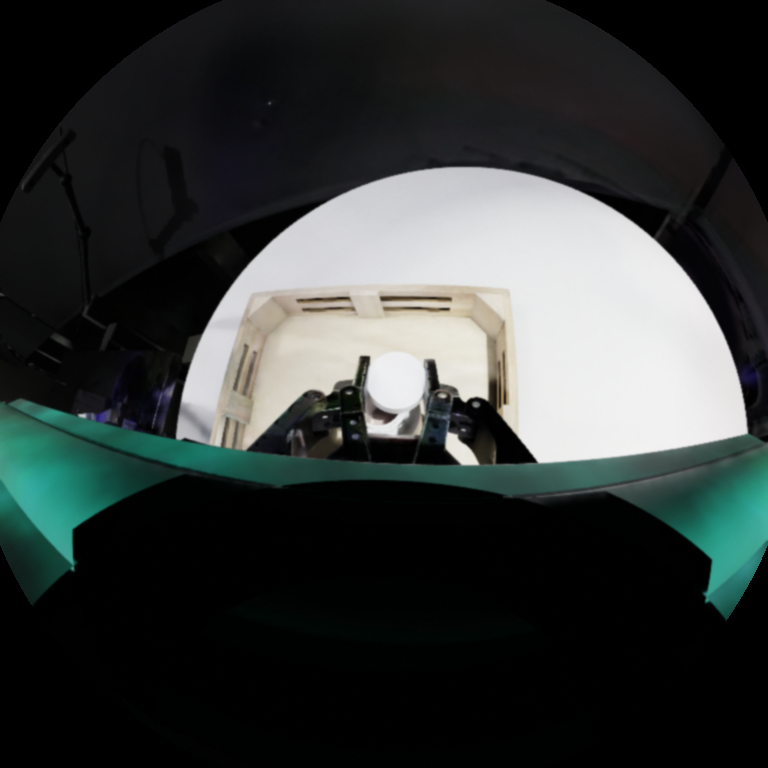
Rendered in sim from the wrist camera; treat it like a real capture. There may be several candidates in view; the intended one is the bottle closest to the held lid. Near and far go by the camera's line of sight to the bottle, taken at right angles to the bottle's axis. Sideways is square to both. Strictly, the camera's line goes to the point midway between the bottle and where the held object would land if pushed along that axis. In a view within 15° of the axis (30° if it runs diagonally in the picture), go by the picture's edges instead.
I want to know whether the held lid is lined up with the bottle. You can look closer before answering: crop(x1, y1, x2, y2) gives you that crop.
crop(350, 300, 500, 450)
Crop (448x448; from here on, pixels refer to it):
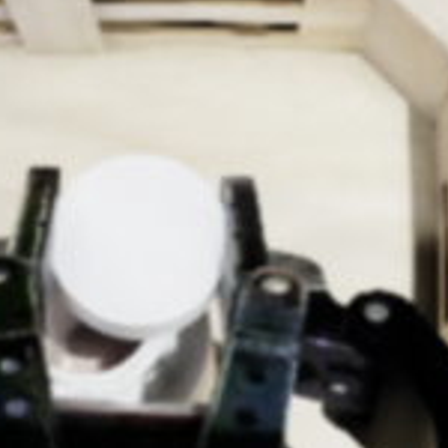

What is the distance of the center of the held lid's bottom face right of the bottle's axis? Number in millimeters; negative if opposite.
16.3

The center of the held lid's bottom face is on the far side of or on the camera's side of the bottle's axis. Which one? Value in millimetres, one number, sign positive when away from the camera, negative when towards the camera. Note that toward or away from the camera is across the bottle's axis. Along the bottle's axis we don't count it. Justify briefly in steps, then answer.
Lower end at [138, 253], bottle at [86, 307]
Gap along the axis ≈ 5.2 mm
Pushed straight on, it lands at [140, 260]
Its miss has a component of 16.5 px away from the camera
Scale that way ≈ 4.1 px/mm
Offset = 16.5 / 4.1 = 4.0 mm
=> 4.0
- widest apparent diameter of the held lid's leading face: 177 px
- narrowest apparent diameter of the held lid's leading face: 167 px
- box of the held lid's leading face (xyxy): [49, 171, 226, 339]
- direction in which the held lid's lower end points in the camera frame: [0.02, 0.32, 0.95]
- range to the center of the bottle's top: 19.7 cm
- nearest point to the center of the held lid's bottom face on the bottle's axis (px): [81, 301]
